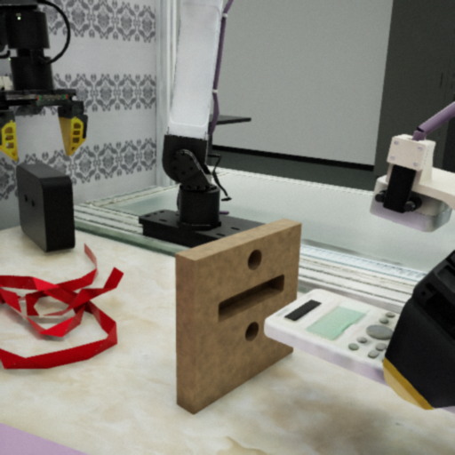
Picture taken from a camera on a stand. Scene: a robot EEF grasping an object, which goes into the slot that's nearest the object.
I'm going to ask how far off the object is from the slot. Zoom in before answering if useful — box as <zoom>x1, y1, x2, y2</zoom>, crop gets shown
<zoom>160, 150, 440, 430</zoom>
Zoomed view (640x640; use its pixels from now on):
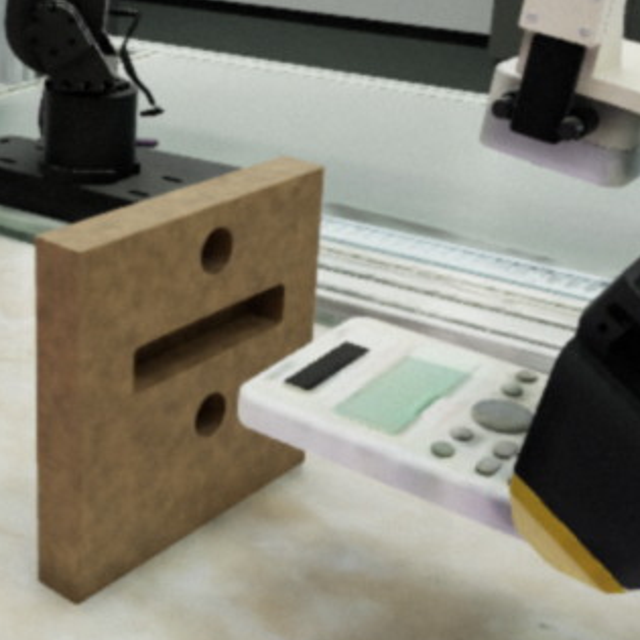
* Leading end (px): [296, 363]
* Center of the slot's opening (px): [213, 335]
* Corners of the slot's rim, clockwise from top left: [133, 348], [285, 281], [282, 323], [132, 396]
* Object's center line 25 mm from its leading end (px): [361, 386]
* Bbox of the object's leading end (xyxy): [234, 314, 352, 418]
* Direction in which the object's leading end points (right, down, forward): [-0.77, -0.21, 0.60]
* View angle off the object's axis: 62°
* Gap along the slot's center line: 37.2 mm
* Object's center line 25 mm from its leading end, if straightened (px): [359, 387]
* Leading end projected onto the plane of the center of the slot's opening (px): [212, 330]

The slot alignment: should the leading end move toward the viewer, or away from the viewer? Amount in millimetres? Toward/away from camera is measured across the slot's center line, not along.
1.6 mm away

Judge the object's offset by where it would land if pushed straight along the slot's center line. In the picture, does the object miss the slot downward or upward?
It misses upward in the picture.

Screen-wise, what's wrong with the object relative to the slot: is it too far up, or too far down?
It's too far up on the screen.

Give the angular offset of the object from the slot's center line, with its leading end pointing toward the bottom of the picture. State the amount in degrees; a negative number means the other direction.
1

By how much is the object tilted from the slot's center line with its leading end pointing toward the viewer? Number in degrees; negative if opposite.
3

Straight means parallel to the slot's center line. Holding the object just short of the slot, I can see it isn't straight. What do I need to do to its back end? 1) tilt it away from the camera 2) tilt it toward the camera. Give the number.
2
